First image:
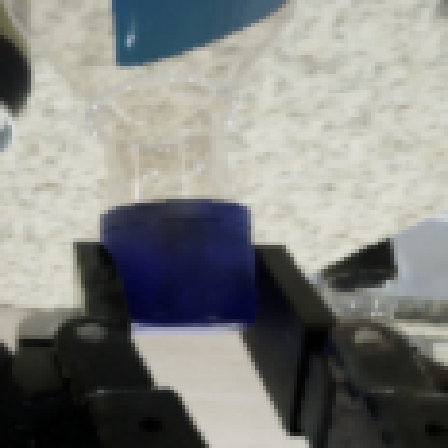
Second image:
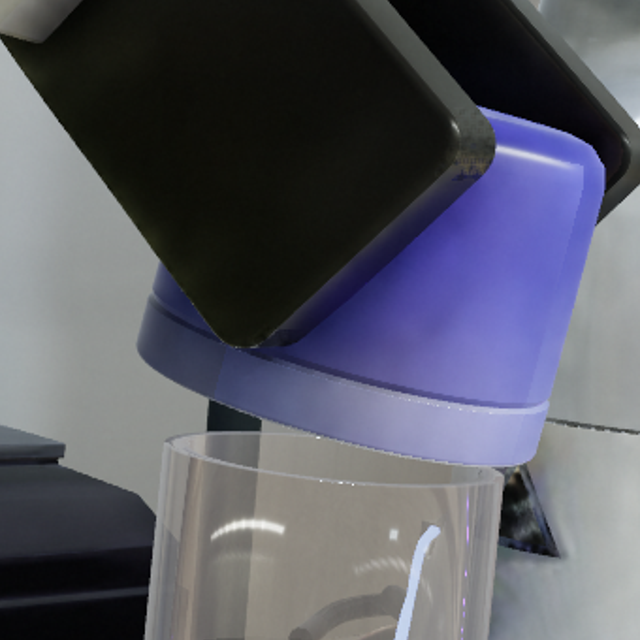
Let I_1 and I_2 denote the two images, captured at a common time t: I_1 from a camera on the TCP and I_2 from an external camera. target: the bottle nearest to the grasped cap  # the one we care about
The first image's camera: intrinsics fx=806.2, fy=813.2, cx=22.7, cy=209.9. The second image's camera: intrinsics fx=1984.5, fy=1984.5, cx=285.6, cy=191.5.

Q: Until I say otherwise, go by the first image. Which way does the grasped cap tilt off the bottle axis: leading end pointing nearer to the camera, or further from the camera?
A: Nearer
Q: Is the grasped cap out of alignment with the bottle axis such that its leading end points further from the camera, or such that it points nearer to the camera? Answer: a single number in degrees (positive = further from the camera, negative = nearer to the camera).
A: -10.2
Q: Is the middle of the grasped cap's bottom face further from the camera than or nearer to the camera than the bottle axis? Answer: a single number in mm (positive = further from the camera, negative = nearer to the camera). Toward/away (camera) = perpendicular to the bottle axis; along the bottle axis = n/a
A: -1
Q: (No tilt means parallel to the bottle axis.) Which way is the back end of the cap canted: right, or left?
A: It's canted left.
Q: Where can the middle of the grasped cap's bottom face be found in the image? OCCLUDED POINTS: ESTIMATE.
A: [174, 215]
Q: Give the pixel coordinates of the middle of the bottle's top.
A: [169, 197]
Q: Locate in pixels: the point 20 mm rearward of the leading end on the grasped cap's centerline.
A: [178, 313]
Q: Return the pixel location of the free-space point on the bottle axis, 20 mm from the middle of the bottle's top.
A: [177, 290]
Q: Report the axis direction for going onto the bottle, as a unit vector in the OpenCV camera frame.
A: [-0.01, -0.92, 0.39]
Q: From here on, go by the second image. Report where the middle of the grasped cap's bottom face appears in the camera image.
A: [334, 398]
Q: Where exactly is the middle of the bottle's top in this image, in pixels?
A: [333, 458]
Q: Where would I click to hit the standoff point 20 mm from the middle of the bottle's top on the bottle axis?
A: [360, 189]
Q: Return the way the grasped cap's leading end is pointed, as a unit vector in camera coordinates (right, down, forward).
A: [-0.26, 0.96, 0.09]
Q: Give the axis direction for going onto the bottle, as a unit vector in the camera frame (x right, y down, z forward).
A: [-0.10, 1.00, 0.00]
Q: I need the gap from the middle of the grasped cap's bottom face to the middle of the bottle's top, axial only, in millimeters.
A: 4 mm
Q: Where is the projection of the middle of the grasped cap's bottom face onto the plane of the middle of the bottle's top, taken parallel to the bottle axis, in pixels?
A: [328, 456]
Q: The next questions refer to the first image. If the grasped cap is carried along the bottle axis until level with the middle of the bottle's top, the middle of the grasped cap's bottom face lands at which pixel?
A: [172, 196]
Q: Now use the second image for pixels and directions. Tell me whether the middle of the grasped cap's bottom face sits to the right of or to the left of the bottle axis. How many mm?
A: 0 mm
